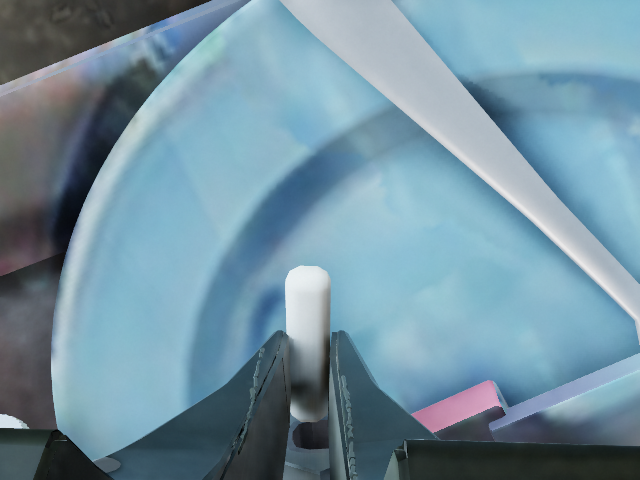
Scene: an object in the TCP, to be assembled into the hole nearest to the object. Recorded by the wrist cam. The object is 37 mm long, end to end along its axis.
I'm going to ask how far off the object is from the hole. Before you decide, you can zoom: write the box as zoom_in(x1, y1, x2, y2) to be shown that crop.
zoom_in(180, 270, 390, 480)
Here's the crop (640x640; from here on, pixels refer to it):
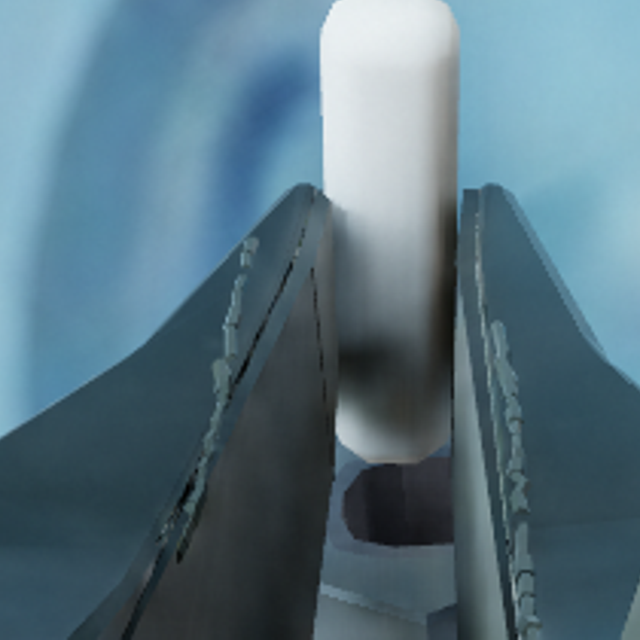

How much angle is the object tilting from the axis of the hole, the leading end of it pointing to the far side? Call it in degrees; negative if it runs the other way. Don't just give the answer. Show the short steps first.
If it were straight, the object would be seen about 59° from end-on
It's seen about 45° from end-on
Its tail end leans 59 - 45 = 14° to the near side, so its leading end points to the far side
Answer: 14

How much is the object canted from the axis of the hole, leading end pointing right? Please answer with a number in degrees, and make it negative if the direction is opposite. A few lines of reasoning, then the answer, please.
Leading end at (394, 442)
30 mm back along its center line: (391, 95)
If it were straight, that would be at (353, 40)
The difference has a component of 32.2 px right
At about 15.61 px/mm, that's 32.2 / 15.61 = 2.1 mm
Its tail end leans asin(2.1 / 30) = 4° that way, so its leading end points left
Answer: -4

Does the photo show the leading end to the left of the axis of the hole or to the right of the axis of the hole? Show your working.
Leading end at (394, 442), hole at (432, 499)
Gap along the axis ≈ 2.7 mm
Pushed straight in, it lands at (397, 476)
Its miss has a component of 31.8 px left
Scale that way ≈ 14.45 px/mm
Offset = 31.8 / 14.45 = 2.2 mm
Answer: Left

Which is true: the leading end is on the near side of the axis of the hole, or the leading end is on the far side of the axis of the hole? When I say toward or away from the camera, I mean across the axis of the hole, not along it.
Far side

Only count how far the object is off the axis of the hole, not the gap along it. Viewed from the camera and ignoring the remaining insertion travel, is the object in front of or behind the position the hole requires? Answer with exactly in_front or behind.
behind

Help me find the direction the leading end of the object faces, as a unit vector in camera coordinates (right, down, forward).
[0.00, 0.85, 0.53]

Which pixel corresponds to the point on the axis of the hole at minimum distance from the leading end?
(428, 465)
